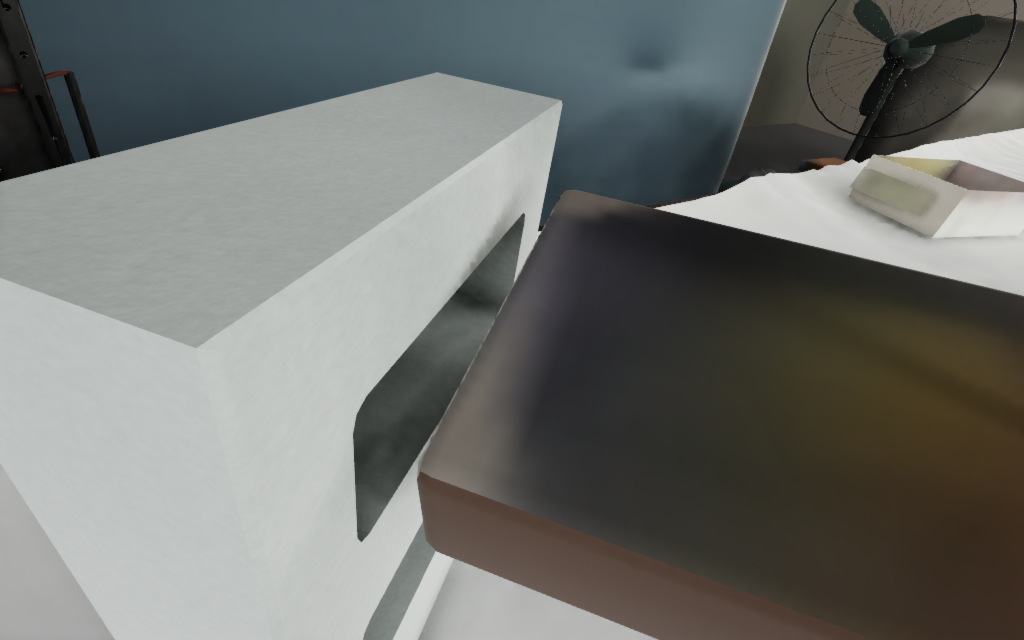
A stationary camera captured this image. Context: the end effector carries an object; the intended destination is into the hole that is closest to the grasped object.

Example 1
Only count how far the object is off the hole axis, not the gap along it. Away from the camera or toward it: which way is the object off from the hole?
toward
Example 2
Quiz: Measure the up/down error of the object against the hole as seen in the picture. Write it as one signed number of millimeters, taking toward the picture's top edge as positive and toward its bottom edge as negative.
+3 mm
